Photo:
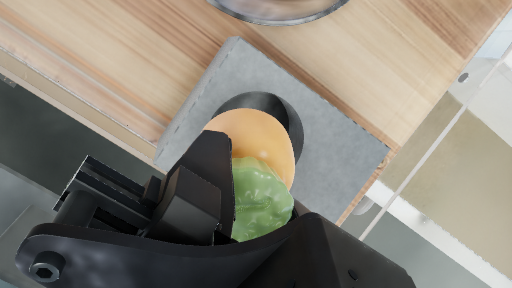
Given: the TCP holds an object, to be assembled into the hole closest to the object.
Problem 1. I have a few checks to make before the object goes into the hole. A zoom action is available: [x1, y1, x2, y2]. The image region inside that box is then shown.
[160, 50, 370, 260]
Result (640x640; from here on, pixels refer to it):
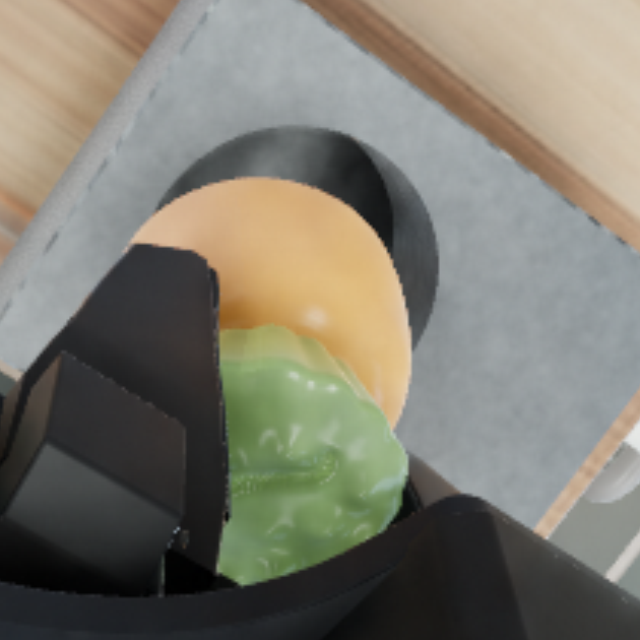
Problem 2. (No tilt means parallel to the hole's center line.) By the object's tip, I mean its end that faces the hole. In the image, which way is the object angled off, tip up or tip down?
Tip up
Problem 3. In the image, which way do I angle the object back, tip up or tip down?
Tip down
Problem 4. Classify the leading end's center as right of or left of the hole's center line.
left
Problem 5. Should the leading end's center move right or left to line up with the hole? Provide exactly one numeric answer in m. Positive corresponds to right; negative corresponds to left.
+0.007
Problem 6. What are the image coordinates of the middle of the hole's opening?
x=291, y=279
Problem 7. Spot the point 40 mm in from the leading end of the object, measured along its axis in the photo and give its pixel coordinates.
x=259, y=494
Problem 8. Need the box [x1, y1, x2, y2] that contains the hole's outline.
[136, 125, 437, 425]
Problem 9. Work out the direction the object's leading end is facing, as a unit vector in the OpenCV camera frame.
[-0.03, -0.48, 0.88]
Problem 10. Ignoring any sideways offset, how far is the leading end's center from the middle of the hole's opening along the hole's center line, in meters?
0.014 m
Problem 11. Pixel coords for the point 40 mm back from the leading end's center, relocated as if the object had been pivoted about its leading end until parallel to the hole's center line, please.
x=310, y=403
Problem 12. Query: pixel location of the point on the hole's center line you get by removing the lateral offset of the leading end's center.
x=309, y=304
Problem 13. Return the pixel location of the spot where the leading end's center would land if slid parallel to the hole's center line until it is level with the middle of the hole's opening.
x=241, y=280
